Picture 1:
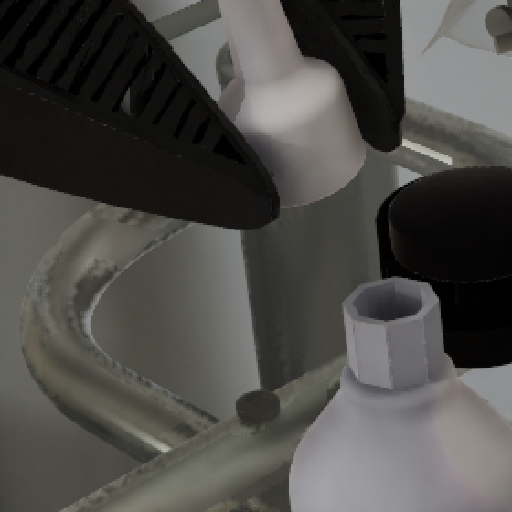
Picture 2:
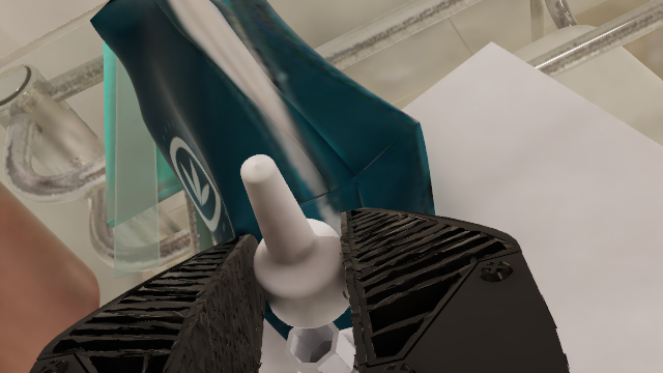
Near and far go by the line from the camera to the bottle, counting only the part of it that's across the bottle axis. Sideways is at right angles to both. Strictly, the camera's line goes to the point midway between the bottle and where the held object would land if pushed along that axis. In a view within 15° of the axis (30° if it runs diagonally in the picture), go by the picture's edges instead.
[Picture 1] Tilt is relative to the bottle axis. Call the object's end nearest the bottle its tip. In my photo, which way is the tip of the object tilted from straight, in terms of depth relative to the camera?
Away from the camera

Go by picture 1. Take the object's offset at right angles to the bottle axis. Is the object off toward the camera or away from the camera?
toward the camera

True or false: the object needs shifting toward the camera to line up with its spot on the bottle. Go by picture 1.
False

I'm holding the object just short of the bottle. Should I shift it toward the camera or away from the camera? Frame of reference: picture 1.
I should shift it away from the camera.

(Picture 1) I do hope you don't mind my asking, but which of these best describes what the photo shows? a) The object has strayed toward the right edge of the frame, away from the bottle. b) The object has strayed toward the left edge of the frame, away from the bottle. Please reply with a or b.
b

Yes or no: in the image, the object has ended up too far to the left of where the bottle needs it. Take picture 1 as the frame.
Yes

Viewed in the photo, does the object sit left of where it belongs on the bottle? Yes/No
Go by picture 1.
Yes

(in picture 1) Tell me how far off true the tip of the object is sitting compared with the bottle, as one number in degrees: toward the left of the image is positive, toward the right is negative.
-9°
